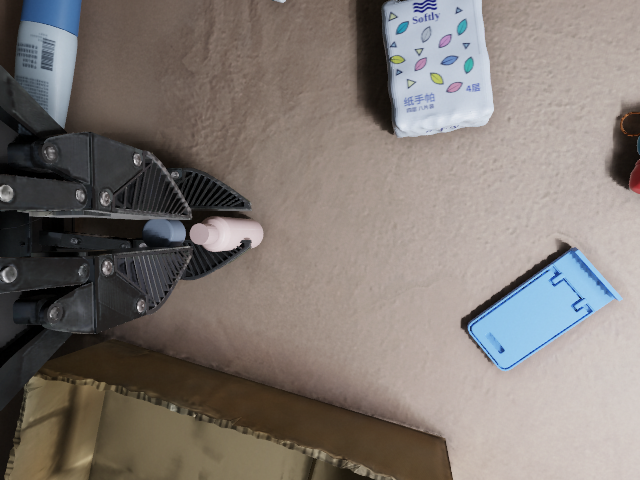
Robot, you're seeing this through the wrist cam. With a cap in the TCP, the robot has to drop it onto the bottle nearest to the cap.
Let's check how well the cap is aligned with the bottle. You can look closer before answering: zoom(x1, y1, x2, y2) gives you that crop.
zoom(130, 180, 230, 280)
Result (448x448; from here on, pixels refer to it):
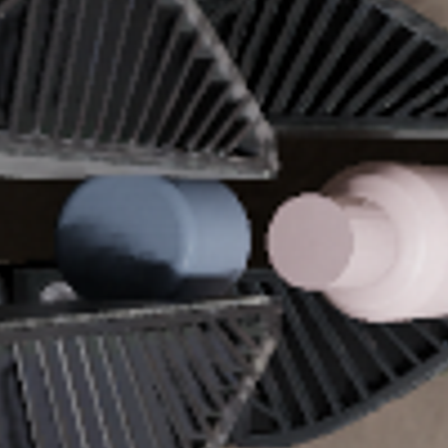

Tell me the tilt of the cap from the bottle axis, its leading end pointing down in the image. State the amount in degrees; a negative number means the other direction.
-0.4

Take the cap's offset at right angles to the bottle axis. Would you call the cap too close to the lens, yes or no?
No

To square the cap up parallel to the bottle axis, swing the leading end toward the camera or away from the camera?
toward

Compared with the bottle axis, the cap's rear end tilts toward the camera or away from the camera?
toward
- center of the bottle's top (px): (310, 241)
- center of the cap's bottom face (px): (186, 238)
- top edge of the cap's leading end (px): (186, 169)
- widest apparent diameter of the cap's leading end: 138 px
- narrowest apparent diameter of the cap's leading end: 133 px
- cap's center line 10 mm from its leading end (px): (144, 239)
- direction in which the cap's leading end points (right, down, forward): [0.08, -0.02, 1.00]
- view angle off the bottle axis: 29.8°
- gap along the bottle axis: 21.7 mm
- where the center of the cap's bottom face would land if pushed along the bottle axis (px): (291, 239)
